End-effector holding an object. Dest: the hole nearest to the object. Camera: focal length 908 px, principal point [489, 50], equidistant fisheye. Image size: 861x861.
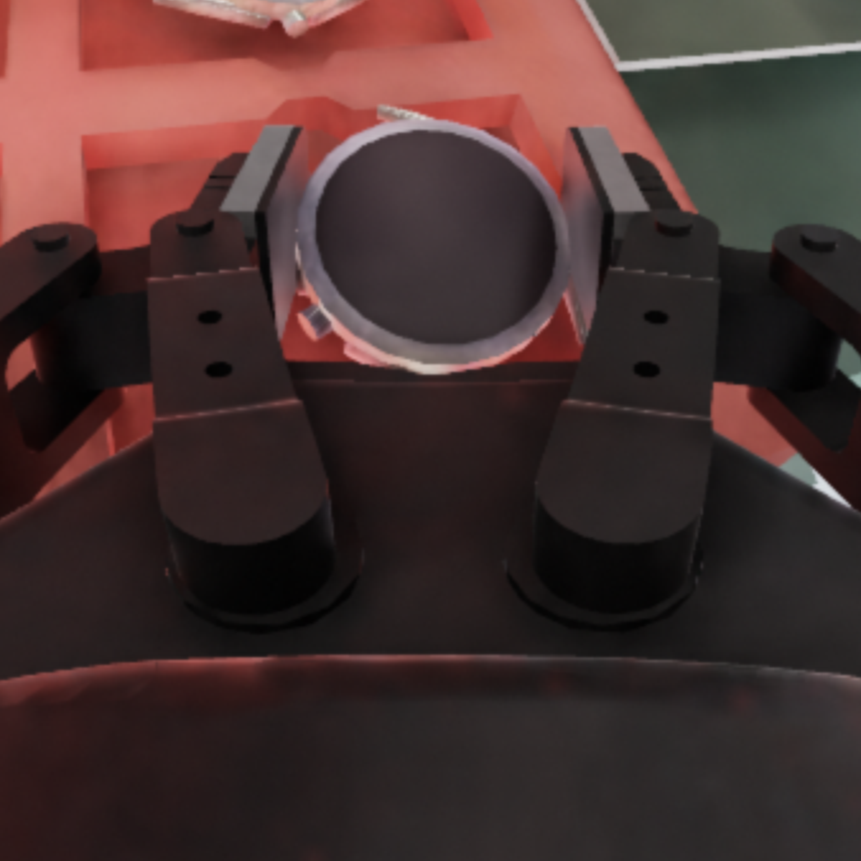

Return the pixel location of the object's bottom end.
[427, 259]
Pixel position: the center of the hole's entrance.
[353, 269]
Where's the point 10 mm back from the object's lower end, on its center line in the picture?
[437, 232]
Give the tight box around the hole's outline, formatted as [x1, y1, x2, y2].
[78, 78, 674, 537]
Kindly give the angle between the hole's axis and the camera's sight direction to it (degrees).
33°
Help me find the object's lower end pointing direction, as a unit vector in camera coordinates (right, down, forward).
[-0.22, 0.63, 0.74]
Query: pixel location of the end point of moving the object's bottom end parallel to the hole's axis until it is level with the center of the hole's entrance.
[424, 271]
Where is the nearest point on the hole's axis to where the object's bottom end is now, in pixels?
[355, 257]
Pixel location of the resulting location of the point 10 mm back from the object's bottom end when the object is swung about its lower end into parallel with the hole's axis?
[438, 226]
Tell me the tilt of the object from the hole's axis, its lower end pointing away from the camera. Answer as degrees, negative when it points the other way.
6
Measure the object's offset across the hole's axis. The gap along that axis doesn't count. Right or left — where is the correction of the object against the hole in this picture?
Left
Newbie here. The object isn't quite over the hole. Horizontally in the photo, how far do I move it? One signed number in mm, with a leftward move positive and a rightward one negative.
+12.1 mm
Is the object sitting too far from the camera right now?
Yes
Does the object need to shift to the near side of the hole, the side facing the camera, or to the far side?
near
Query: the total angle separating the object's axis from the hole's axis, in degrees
6°
